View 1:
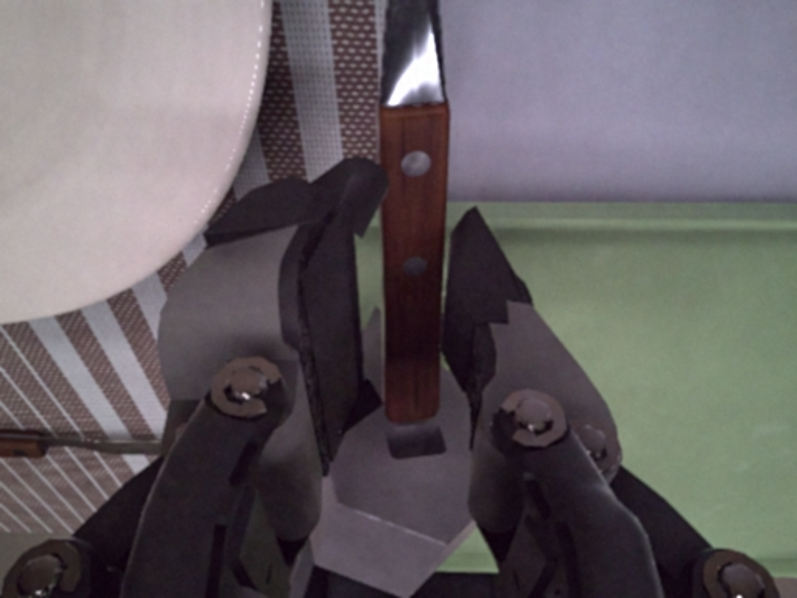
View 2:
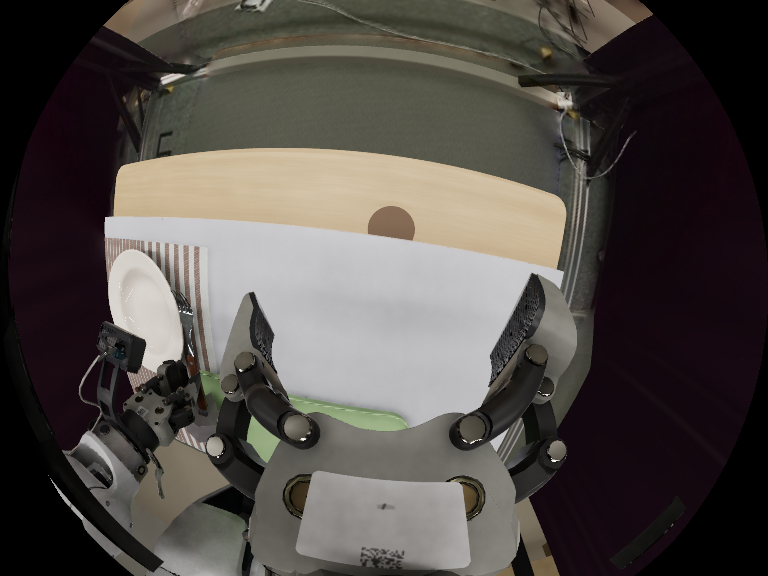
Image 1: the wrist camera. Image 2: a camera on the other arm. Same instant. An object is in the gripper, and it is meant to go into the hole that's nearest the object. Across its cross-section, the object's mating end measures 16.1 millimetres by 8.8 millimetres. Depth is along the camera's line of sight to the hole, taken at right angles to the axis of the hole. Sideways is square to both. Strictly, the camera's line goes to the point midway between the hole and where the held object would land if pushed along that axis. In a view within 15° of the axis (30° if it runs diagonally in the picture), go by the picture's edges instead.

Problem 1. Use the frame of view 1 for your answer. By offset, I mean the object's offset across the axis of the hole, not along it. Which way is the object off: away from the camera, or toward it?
away

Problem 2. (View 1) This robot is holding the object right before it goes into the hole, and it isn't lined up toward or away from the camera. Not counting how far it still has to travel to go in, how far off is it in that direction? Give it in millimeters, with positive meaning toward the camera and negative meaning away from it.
-5.7 mm

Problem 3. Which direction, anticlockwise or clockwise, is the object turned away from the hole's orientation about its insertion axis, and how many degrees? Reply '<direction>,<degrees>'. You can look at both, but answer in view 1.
clockwise,7

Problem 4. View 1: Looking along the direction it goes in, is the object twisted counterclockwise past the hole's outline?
No.

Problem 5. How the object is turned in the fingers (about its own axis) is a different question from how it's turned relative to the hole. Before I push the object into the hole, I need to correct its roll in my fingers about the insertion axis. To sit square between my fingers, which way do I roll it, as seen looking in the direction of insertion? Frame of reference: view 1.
Clockwise

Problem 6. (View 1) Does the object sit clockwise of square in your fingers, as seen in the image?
No

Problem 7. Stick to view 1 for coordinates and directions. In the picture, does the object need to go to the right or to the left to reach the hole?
It needs to go to the right.

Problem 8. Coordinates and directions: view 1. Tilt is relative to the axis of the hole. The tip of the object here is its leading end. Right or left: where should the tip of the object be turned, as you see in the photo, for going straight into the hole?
left

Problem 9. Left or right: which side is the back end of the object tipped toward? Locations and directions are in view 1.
Left

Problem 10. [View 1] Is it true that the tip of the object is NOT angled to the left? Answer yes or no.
yes
